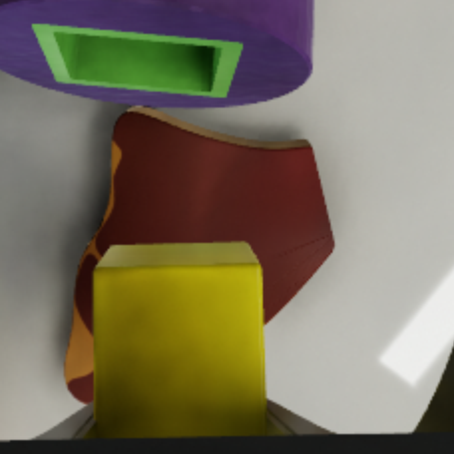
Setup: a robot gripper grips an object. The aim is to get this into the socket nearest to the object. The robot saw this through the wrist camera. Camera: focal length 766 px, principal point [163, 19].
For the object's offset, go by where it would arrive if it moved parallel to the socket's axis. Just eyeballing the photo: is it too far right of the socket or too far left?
It's too far right.
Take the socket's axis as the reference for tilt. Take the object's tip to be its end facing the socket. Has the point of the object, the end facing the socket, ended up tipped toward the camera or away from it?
Toward the camera
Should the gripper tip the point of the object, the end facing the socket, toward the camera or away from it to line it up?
Away from it
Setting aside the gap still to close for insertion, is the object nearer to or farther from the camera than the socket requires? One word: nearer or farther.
farther
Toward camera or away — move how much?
8.2 mm toward the camera.
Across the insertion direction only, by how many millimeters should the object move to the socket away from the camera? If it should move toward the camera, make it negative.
-8.2 mm
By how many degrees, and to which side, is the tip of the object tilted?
7° to the left
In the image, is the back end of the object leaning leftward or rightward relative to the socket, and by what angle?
Rightward, 7°
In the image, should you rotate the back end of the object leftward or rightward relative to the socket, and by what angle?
Leftward, 7°
